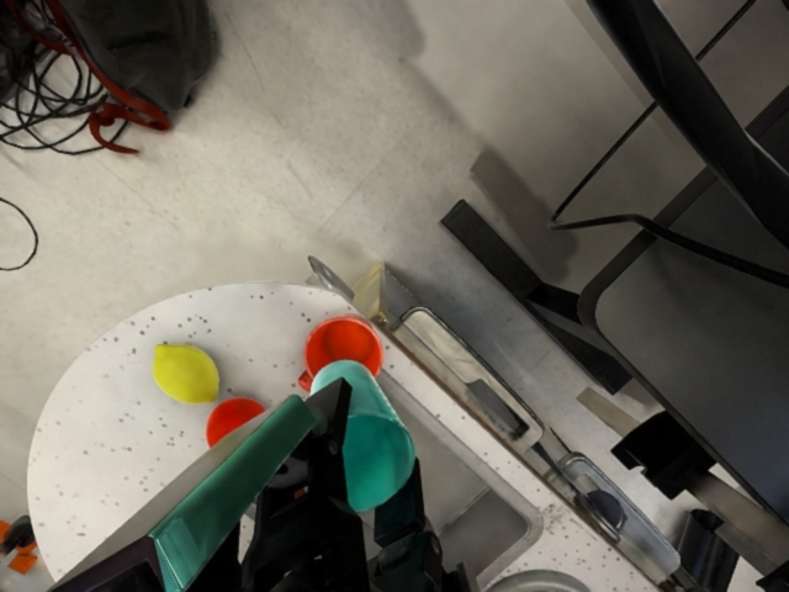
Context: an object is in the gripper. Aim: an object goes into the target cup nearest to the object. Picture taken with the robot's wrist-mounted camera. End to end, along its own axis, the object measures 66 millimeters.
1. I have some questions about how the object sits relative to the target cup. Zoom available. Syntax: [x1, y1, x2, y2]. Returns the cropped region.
[250, 250, 480, 480]
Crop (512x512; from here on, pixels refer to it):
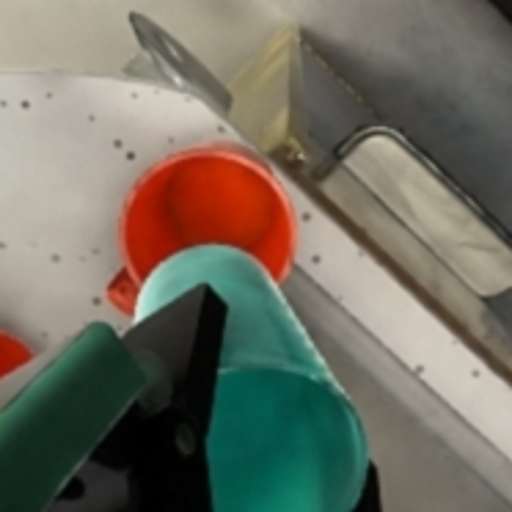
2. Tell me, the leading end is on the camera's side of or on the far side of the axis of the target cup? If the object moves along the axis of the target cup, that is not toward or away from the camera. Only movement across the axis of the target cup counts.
camera's side
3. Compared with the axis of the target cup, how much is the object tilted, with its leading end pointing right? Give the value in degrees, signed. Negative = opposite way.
-13
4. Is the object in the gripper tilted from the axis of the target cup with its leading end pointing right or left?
left
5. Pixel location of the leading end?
(207, 308)
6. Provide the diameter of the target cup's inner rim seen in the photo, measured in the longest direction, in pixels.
166
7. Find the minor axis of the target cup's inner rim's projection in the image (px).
156
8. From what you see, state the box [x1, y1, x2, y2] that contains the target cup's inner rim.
[124, 156, 290, 313]
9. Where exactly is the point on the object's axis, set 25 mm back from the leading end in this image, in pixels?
(219, 360)
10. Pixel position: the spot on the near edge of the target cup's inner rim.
(228, 158)
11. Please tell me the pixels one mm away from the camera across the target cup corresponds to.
2.9
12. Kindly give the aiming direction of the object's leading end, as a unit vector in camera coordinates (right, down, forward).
[-0.24, -0.25, 0.94]
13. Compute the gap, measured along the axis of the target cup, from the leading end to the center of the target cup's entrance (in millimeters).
55
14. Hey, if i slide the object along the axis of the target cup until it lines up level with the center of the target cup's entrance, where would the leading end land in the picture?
(224, 236)
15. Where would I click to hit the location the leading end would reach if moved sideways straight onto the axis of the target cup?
(186, 308)
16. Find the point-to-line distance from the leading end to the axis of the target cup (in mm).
5
